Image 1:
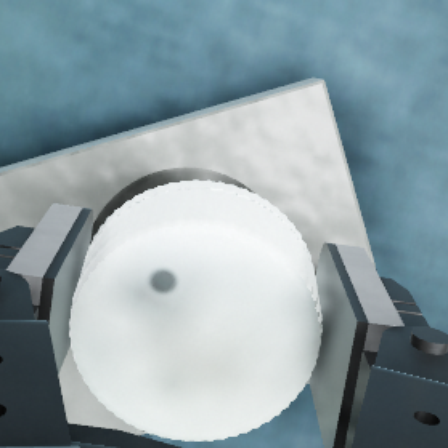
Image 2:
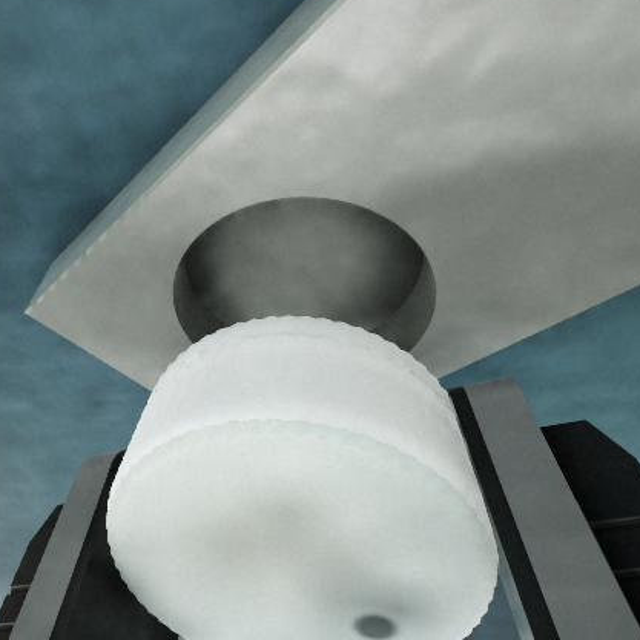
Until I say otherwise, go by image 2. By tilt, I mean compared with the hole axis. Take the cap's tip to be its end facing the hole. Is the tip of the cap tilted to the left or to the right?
The tip is tilted to the right.
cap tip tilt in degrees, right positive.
3
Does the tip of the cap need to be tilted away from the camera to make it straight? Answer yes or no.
no
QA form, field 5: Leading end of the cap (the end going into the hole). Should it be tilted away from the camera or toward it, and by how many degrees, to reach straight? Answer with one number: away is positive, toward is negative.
-14°
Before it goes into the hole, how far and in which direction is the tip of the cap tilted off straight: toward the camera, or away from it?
14° away from the camera
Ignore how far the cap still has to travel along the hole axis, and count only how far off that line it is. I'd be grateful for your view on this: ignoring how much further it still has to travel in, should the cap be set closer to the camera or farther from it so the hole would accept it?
closer
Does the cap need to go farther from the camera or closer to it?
Closer to the camera, by 3 mm.
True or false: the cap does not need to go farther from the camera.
True
